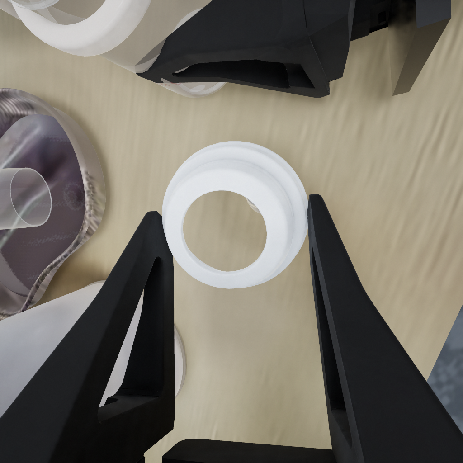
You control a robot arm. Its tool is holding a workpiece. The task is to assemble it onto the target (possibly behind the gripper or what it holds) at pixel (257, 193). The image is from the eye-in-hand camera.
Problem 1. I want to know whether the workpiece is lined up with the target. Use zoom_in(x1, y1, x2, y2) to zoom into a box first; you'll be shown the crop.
zoom_in(110, 100, 330, 320)
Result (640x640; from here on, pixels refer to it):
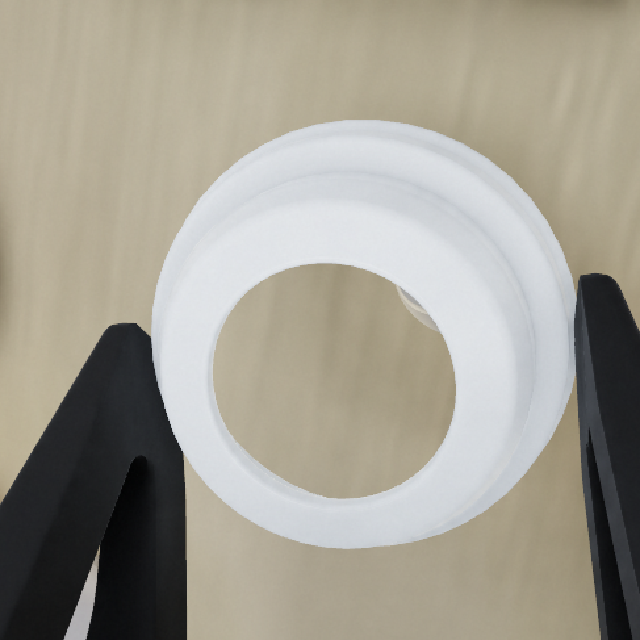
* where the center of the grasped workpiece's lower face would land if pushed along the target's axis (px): (392, 324)
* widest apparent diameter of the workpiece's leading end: 412 px
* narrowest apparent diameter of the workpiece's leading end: 396 px
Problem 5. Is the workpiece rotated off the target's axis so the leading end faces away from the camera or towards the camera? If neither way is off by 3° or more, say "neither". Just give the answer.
away
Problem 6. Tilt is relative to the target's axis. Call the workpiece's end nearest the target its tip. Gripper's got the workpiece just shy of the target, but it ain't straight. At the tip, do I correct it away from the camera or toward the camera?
Toward
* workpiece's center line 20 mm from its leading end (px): (336, 380)
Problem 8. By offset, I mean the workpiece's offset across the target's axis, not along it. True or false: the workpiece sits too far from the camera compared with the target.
True
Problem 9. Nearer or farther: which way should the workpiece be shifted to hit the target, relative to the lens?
Nearer
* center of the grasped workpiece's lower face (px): (365, 335)
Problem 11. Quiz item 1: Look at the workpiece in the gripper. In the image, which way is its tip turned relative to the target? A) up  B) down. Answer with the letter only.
A
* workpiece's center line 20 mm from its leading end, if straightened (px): (299, 362)
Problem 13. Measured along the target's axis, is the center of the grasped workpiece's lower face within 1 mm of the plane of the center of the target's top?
no
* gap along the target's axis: 11 mm
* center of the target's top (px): (428, 273)
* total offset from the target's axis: 9 mm
